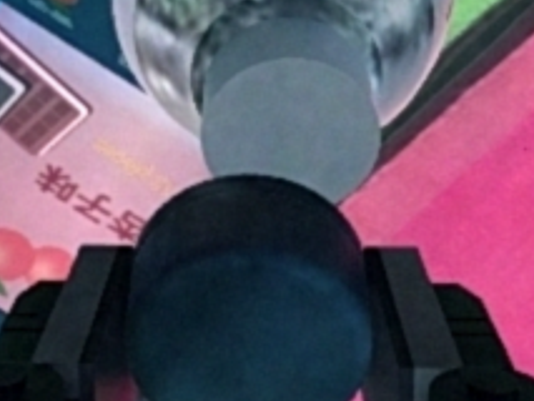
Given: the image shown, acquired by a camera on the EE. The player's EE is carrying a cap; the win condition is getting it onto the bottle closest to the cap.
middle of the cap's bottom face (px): [248, 272]
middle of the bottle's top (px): [290, 139]
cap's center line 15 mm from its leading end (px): [247, 343]
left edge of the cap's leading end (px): [132, 274]
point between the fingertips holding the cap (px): [248, 334]
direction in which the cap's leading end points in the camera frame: [0.05, -0.44, 0.90]
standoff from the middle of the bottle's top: 22.4 mm
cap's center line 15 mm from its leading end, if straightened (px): [248, 342]
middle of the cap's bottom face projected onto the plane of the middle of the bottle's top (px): [248, 186]

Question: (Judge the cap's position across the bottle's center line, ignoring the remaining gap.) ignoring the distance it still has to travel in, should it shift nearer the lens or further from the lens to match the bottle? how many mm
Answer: nearer the lens, 8.0 mm

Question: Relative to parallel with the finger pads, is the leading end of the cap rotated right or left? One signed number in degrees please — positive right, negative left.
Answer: 0

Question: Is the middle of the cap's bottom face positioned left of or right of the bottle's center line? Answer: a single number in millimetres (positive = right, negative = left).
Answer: -6.6
